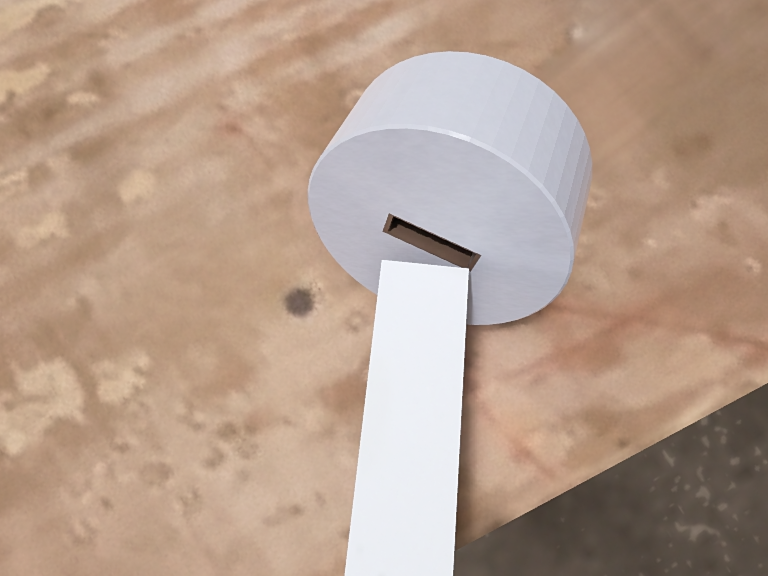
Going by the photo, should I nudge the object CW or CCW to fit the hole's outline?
Nudge it 9° CW.
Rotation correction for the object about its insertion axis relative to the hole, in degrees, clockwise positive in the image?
+9
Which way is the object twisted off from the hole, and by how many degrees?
Counterclockwise, 9°
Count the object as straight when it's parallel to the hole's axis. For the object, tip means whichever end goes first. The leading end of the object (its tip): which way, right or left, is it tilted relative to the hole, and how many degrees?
Left, 17°
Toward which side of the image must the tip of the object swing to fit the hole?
Right
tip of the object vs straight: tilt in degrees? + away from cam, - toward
-12°
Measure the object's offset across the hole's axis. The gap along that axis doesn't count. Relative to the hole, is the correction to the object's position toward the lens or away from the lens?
Toward the lens
